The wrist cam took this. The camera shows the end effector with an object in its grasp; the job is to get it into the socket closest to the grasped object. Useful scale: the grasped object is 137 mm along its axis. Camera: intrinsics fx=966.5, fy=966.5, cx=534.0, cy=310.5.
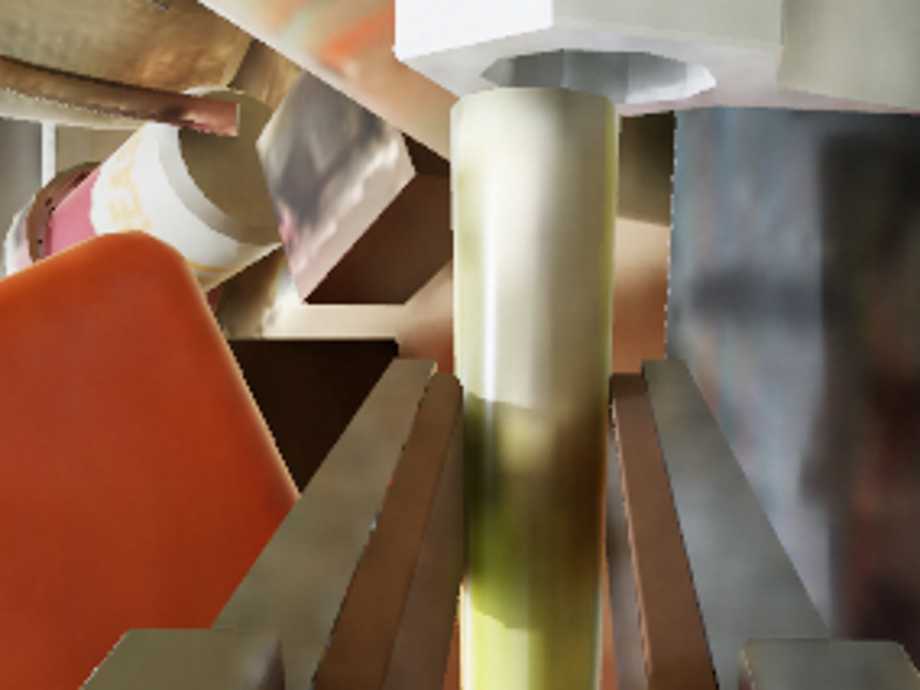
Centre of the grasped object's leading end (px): [535, 110]
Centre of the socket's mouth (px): [598, 79]
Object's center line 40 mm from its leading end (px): [531, 582]
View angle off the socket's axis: 78 degrees
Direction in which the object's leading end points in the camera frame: [0.01, -1.00, 0.03]
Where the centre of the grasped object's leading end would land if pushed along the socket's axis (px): [536, 84]
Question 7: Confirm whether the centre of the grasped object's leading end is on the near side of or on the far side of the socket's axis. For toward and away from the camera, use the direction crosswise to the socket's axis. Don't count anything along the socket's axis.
Far side
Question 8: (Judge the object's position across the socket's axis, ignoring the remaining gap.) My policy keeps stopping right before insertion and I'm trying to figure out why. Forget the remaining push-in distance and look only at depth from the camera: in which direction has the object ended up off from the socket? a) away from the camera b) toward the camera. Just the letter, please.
a
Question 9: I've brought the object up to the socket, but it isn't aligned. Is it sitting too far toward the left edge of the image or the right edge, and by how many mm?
The left edge, 5 mm
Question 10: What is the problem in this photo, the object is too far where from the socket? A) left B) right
A
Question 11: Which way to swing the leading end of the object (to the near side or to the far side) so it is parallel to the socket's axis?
Near side
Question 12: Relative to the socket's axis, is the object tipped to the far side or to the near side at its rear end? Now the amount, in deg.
Near side, 3 degrees
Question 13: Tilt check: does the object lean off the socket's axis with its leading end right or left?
Left
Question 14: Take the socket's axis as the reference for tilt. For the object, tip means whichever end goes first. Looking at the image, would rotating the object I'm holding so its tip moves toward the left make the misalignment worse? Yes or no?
Yes
